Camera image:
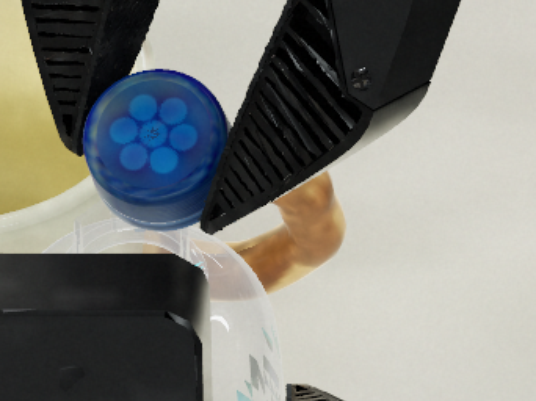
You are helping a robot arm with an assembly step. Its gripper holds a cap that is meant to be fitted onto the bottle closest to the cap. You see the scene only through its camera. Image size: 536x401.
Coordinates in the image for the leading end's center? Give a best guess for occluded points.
(166, 162)
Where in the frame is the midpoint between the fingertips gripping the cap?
(145, 191)
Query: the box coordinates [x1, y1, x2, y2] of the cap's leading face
[93, 93, 239, 232]
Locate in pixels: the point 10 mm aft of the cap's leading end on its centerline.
(158, 145)
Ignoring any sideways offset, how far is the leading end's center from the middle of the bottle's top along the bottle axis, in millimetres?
13.0 mm
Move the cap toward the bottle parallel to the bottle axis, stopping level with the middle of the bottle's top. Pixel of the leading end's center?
(168, 199)
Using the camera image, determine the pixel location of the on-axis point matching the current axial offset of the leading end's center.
(126, 203)
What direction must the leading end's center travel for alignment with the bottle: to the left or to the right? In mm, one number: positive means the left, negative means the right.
+8.7
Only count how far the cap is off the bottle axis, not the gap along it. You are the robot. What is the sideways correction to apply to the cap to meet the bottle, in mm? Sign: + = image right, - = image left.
-8.7 mm
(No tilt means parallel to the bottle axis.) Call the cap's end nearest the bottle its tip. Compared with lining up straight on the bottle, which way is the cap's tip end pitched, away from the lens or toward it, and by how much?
Away from the lens, 15°
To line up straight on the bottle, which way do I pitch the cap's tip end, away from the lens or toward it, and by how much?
Toward the lens, 15°
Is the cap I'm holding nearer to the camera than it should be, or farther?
It's farther than it should be.
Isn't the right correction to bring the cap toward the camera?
Yes
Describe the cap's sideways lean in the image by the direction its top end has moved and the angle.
Left, 8°
